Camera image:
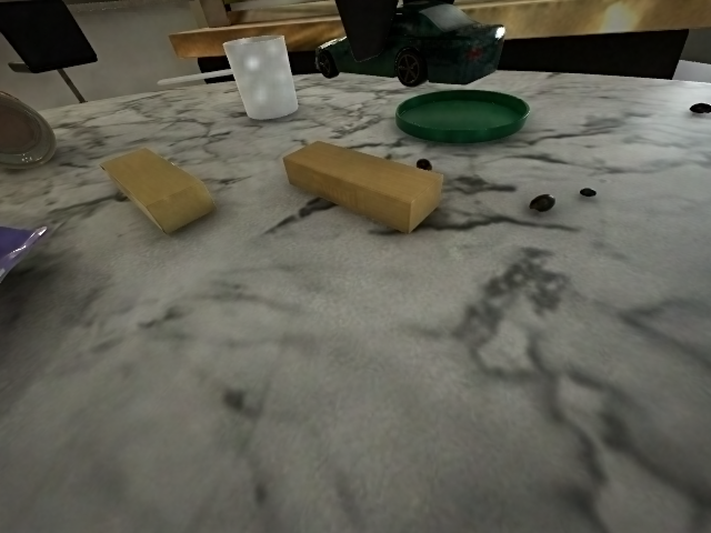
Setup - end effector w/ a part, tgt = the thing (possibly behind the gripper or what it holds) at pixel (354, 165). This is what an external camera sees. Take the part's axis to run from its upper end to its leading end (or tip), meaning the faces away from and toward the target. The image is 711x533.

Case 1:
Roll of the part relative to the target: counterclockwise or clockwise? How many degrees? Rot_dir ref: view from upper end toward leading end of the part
clockwise, 6.4 deg
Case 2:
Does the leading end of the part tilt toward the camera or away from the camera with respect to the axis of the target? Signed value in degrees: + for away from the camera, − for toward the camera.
0.2
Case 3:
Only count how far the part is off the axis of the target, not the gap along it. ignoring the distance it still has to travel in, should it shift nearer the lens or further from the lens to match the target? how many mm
nearer the lens, 9 mm
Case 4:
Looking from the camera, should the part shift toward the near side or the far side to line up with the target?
Near side
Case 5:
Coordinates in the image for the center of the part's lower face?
(384, 75)
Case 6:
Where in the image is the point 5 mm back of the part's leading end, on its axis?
(384, 58)
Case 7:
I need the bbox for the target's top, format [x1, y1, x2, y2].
[280, 139, 445, 203]
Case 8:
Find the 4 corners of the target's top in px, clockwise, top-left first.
(280, 157), (317, 139), (445, 174), (410, 203)
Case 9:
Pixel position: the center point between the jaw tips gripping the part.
(400, 47)
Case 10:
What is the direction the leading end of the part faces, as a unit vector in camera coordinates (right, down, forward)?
[0.10, 0.69, 0.72]
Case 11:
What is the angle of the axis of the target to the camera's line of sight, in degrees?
65.1 deg
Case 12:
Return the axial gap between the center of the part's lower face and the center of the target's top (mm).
31 mm
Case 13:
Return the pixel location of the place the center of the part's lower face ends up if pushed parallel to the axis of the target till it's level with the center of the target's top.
(384, 154)
